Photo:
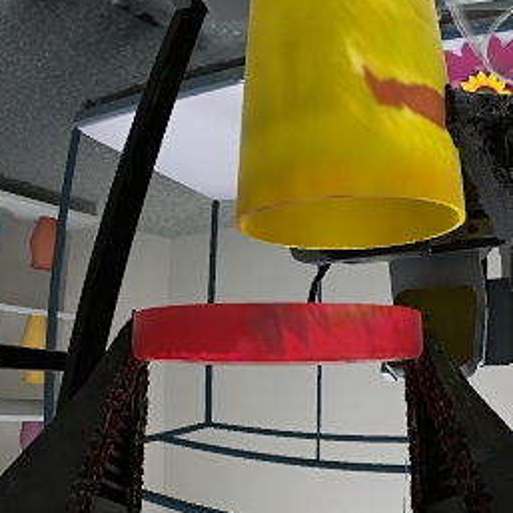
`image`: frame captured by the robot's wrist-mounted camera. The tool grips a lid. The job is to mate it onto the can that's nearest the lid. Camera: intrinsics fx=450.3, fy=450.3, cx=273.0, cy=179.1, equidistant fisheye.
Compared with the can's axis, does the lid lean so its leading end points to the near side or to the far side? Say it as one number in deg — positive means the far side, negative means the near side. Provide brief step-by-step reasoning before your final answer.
If it were straight, the lid would be seen about 89° from end-on
It's seen about 84° from end-on
Its back end leans 89 - 84 = 5° to the near side, so its leading end points to the far side
Answer: 5
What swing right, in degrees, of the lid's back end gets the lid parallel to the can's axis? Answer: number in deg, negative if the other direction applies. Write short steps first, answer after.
Leading end at (277, 323)
10 mm back along its center line: (277, 355)
If it were straight, that would be at (277, 355)
The difference has a component of 0.8 px right
At about 3.25 px/mm, that's 0.8 / 3.25 = 0.2 mm
Its back end leans asin(0.2 / 10) = 1° that way, so its leading end points left
Answer: -1
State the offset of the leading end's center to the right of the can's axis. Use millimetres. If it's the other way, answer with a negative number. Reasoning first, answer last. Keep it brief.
Leading end at (277, 323), can at (350, 228)
Gap along the axis ≈ 34.1 mm
Pushed straight on, it lands at (278, 217)
Its miss has a component of 71.2 px left
Scale that way ≈ 2.92 px/mm
Offset = 71.2 / 2.92 = 24.4 mm
Answer: -24.4
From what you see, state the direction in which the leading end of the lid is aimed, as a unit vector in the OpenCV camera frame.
[0.00, -0.91, 0.41]
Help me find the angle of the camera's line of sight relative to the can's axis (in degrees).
77°
